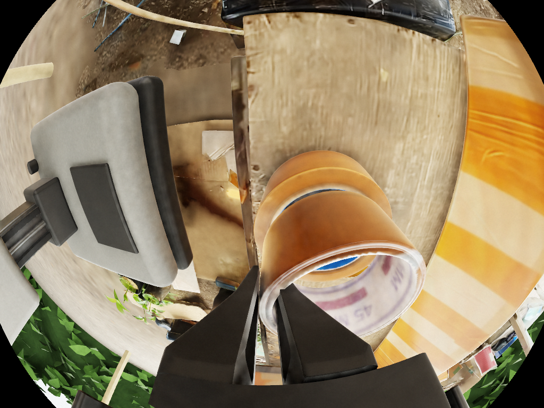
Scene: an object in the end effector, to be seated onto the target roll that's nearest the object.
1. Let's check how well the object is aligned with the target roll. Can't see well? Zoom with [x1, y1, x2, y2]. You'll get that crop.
[180, 110, 410, 340]
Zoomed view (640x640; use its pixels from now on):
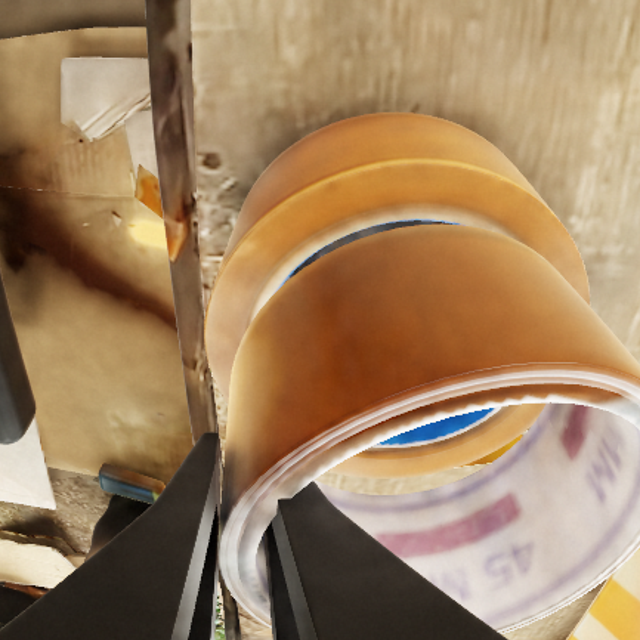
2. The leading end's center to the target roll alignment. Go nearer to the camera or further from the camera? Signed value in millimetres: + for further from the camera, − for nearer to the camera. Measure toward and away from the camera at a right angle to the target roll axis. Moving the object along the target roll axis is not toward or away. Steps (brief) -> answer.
Leading end at (414, 394), target roll at (403, 352)
Gap along the axis ≈ 18.3 mm
Pushed straight on, it lands at (406, 348)
Its miss has a component of 3.7 px nearer to the camera
Scale that way ≈ 2.95 px/mm
Offset = 3.7 / 2.95 = 1.3 mm
So: 1.3
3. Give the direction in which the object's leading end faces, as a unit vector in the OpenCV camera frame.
[0.04, -0.47, 0.88]
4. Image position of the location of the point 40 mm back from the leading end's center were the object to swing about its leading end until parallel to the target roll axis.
(434, 533)
